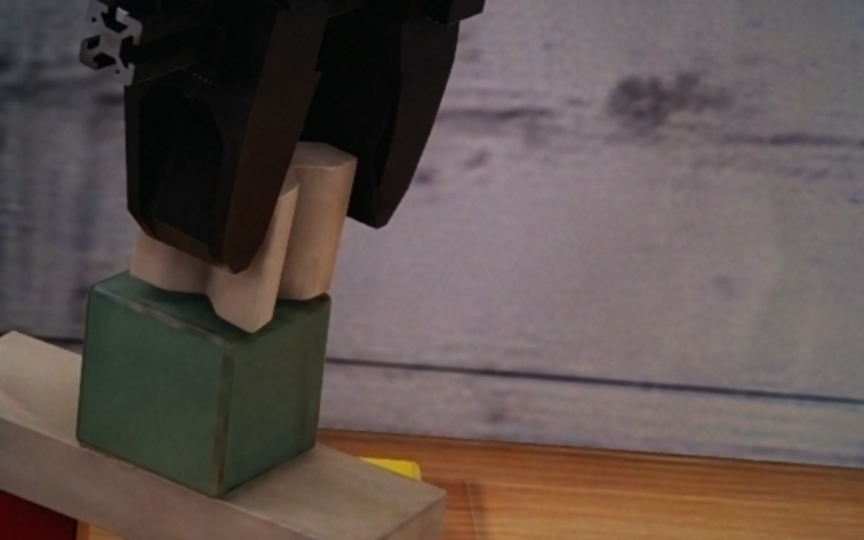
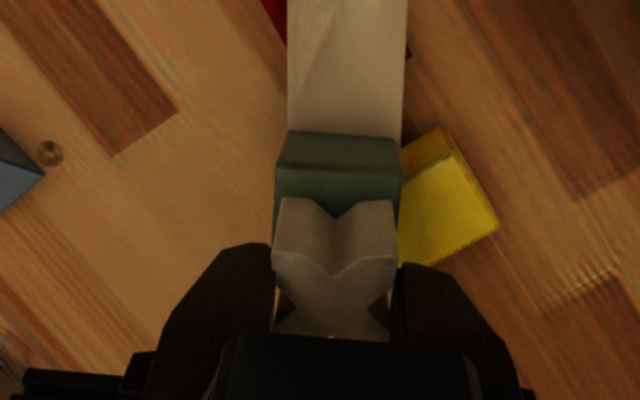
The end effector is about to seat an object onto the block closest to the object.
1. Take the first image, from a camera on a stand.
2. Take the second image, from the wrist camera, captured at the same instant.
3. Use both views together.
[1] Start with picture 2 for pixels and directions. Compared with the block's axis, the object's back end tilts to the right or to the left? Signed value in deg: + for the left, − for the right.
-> 1

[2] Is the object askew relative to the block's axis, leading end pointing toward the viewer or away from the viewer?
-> toward

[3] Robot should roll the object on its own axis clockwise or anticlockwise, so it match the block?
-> clockwise

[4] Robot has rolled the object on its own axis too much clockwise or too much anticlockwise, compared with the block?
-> anticlockwise

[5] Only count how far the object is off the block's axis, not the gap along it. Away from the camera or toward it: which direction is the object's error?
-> Away from the camera.

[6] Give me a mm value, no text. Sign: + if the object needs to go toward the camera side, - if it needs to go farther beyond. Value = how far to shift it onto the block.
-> 3.5
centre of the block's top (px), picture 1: [211, 288]
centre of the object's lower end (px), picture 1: [231, 282]
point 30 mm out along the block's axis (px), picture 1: [229, 117]
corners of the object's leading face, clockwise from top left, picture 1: [126, 274], [212, 232], [334, 290], [250, 334]
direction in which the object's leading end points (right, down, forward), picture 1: [-0.20, 0.88, 0.44]
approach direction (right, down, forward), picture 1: [-0.12, 0.91, 0.39]
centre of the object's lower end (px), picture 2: [335, 246]
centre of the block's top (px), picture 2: [334, 228]
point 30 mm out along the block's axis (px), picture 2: [333, 289]
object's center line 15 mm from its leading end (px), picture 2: [333, 282]
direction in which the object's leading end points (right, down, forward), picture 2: [0.04, -0.44, 0.90]
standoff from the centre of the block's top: 2.1 mm
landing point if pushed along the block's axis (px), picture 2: [335, 242]
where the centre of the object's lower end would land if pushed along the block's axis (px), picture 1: [229, 294]
